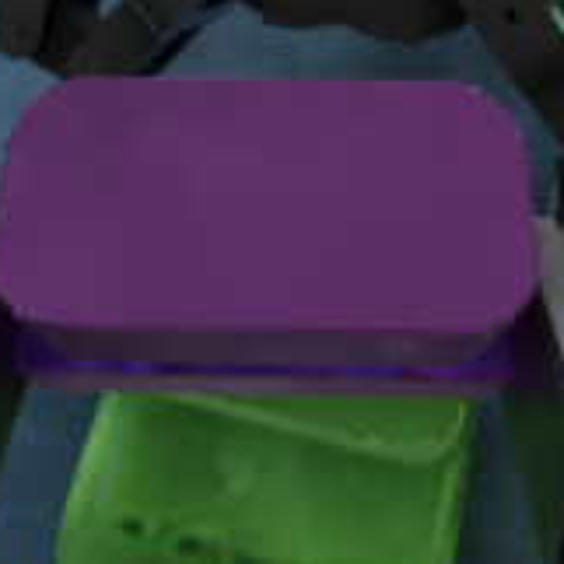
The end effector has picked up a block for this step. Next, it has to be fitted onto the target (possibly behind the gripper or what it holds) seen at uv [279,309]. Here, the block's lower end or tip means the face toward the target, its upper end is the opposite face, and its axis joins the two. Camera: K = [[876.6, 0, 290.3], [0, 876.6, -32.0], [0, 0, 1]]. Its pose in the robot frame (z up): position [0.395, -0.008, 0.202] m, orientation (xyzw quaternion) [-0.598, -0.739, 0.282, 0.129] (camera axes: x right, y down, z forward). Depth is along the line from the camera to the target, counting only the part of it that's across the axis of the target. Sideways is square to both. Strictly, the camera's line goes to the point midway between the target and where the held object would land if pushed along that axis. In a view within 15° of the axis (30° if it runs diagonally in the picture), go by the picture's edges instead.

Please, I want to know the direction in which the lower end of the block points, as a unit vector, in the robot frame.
[-0.02, -0.16, -0.99]

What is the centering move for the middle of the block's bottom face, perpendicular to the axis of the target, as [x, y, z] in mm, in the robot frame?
[2.4, 1.0, 0.0]

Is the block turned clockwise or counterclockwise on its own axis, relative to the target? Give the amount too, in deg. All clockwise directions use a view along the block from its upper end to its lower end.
Counterclockwise, 13.5 degrees

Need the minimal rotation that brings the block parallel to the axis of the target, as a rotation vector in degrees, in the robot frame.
[9, -1, 0]

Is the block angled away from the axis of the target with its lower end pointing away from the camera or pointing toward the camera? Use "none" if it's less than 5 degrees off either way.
Away

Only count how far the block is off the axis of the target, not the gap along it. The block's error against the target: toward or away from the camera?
Away

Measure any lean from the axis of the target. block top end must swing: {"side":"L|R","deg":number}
{"side":"L","deg":5.5}

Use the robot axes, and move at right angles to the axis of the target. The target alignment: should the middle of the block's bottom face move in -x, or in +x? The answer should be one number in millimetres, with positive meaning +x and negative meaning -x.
2.4

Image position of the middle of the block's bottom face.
(269, 280)

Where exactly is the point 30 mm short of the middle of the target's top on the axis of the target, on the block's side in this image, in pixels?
(243, 251)

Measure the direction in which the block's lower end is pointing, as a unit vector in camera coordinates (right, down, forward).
[0.00, 0.53, 0.85]

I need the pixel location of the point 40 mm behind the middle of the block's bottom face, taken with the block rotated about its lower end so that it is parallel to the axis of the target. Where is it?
(213, 183)
